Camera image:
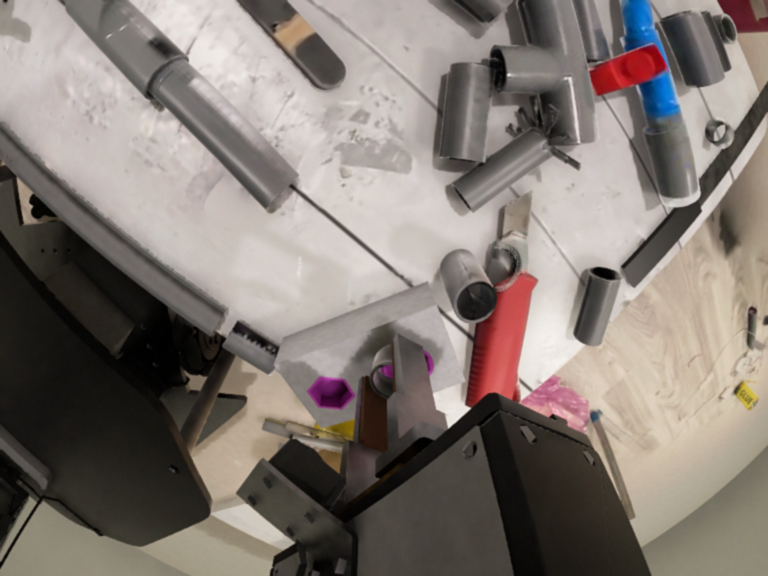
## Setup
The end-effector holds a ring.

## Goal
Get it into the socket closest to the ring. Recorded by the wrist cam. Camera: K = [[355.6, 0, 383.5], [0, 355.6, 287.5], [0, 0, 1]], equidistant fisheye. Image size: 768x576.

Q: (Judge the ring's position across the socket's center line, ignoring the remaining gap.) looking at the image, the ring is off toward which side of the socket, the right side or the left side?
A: the left side
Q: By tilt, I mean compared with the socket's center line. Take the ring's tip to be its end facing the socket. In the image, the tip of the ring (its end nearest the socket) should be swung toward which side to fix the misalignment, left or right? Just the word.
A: left
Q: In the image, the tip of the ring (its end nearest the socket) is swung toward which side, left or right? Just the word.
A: right
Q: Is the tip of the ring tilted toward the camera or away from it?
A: away
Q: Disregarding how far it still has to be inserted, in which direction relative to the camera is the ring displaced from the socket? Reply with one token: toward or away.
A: toward
